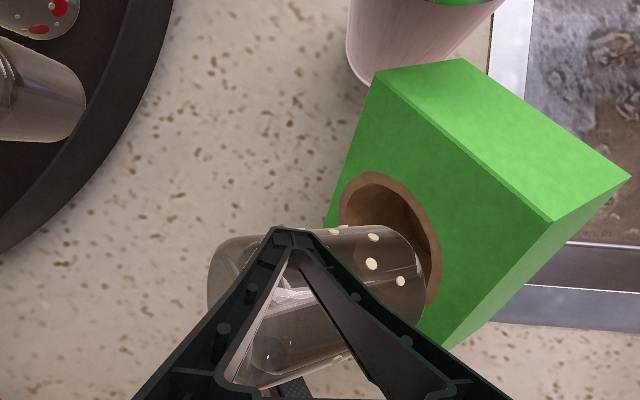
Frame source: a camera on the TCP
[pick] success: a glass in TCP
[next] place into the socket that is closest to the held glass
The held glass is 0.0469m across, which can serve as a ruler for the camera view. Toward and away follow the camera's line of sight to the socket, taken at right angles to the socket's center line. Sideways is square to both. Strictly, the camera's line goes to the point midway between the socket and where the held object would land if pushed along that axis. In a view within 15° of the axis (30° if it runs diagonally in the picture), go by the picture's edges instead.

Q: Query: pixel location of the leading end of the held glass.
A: [385, 280]

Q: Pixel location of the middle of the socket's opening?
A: [383, 242]

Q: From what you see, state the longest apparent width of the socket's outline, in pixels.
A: 124 px

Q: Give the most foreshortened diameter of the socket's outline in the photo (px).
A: 75 px

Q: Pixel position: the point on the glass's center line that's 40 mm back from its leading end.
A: [294, 300]

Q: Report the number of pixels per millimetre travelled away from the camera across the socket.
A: 1.5

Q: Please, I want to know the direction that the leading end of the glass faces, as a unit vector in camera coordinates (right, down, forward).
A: [0.83, -0.06, 0.55]

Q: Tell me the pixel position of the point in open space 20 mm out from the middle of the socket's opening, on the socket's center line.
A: [345, 259]

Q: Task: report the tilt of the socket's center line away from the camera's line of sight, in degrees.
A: 52°

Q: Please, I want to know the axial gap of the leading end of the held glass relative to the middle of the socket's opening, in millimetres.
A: 10.5 mm

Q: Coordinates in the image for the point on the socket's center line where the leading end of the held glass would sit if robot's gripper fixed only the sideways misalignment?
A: [364, 251]

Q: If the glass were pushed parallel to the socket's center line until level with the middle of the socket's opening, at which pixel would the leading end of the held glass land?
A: [404, 270]

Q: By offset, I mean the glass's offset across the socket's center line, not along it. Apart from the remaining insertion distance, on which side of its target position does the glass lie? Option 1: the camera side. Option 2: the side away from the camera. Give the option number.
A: 1

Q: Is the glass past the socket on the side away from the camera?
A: No

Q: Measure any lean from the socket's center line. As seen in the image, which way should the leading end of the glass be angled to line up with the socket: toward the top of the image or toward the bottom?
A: top

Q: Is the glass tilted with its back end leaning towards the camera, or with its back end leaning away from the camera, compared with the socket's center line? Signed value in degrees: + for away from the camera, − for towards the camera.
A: -5

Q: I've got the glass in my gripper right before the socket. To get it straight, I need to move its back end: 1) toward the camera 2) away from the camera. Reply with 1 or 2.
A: 2
